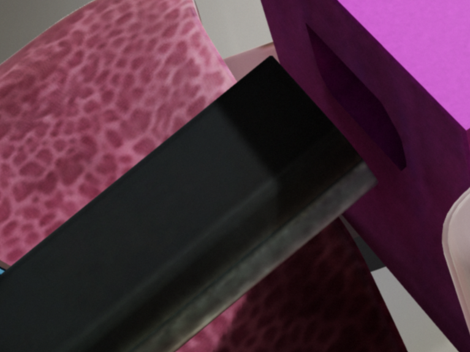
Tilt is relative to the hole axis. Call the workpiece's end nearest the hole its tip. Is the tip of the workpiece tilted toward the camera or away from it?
toward
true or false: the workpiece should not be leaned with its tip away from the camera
false
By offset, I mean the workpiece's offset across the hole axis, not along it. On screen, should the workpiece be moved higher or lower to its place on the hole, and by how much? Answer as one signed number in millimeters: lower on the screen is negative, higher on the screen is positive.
+0.9 mm
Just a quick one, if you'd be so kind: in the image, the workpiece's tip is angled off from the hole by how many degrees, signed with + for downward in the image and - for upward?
-8°
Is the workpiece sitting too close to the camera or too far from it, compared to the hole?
Too far
